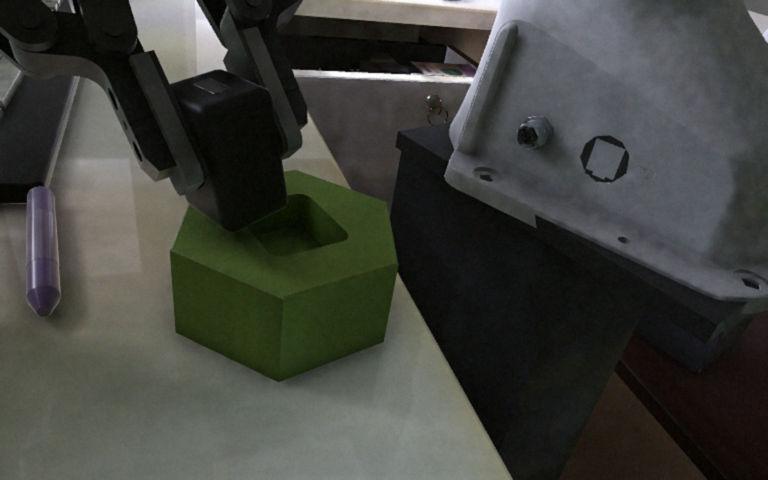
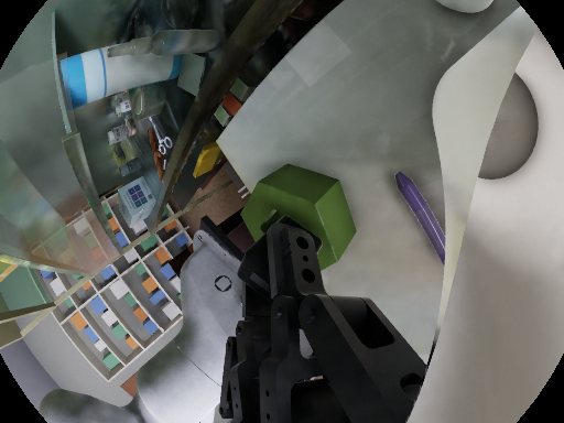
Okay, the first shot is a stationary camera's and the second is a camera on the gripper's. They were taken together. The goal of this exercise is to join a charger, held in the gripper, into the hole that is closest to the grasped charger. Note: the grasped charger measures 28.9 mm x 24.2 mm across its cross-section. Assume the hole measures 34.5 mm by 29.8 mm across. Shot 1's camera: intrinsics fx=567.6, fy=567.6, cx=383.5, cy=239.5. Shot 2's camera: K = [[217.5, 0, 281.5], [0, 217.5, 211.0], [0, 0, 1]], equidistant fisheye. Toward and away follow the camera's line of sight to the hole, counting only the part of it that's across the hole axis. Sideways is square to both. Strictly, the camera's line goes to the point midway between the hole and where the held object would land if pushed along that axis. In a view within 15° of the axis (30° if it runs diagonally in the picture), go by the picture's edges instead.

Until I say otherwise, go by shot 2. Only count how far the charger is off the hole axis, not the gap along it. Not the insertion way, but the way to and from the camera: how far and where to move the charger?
16.0 mm farther from the camera
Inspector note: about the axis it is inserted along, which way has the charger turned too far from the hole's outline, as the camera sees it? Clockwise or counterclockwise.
counterclockwise
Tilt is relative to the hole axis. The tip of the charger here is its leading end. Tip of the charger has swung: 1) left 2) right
1
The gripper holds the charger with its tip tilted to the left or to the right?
The tip is tilted to the left.
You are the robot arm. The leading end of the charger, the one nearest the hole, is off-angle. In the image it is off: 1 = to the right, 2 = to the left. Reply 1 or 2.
2
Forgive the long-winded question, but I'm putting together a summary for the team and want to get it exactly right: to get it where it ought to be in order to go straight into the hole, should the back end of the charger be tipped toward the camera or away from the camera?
Away
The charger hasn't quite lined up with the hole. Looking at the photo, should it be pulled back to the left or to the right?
It should be pulled back to the left.
